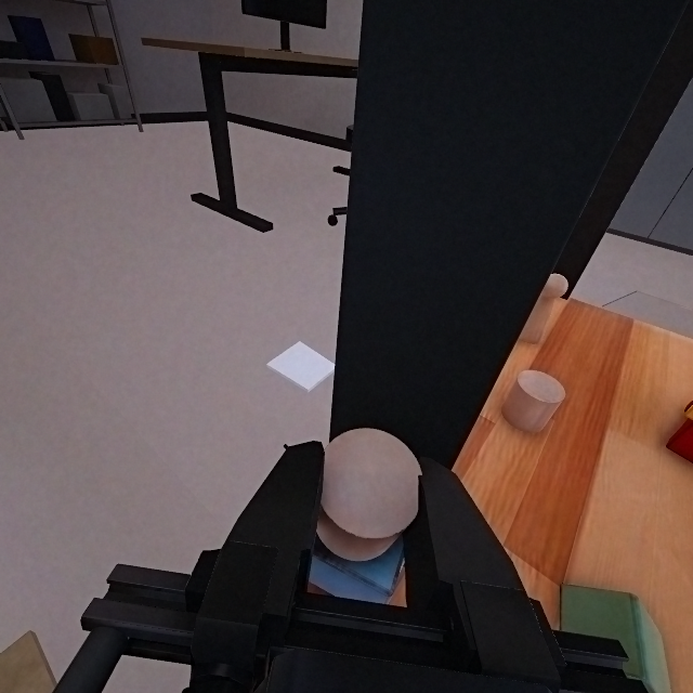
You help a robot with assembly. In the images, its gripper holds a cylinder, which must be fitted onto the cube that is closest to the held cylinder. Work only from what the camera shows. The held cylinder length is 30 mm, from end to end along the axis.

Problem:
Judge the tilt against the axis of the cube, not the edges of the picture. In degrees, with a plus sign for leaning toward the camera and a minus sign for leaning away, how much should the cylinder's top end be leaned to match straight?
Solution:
-9°

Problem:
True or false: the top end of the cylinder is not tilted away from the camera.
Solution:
True

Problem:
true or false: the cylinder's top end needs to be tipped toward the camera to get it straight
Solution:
false

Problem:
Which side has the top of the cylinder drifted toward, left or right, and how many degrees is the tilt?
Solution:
Right, 4°

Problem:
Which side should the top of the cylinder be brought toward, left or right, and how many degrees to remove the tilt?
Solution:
Left, 4°

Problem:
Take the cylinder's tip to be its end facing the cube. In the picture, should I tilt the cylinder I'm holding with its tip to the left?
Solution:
No

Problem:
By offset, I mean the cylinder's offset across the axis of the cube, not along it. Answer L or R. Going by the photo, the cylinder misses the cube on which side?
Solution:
L

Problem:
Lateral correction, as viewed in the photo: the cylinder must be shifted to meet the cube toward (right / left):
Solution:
Right

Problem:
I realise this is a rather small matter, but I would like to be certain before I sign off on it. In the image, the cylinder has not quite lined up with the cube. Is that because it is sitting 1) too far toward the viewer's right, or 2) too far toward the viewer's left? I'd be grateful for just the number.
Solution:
2
